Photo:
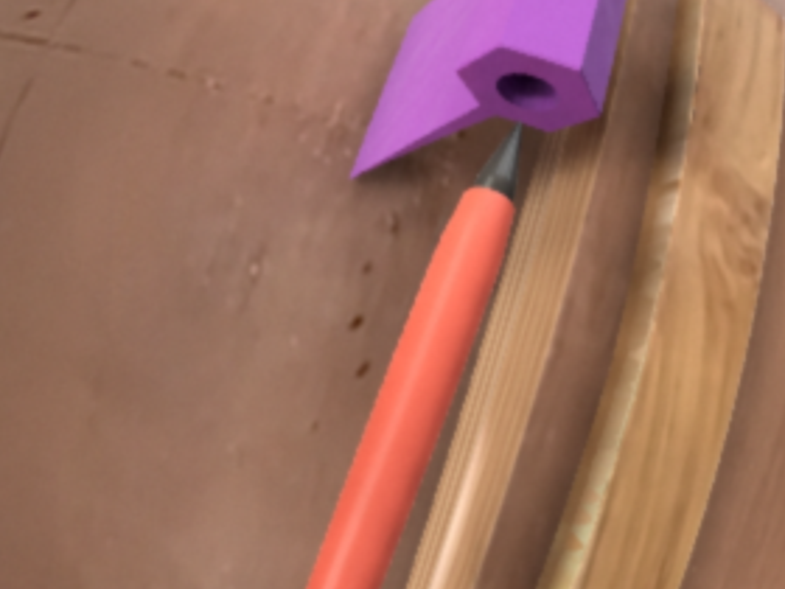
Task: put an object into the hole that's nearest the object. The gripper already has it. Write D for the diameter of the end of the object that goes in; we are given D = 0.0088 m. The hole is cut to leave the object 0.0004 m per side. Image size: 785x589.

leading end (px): x=520, y=122
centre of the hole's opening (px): x=527, y=92
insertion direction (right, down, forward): [0.29, -0.96, 0.01]
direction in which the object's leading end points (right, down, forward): [0.35, -0.94, 0.04]
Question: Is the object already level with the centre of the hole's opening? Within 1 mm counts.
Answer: no
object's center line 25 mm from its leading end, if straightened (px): x=473, y=278
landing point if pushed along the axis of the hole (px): x=528, y=94
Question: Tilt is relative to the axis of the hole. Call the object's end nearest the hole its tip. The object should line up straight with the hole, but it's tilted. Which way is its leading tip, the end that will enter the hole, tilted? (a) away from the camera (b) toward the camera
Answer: a
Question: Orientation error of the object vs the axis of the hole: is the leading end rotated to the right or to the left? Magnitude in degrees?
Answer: 4° right
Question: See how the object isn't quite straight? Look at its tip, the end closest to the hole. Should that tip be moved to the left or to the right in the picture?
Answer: Left
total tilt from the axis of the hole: 4°
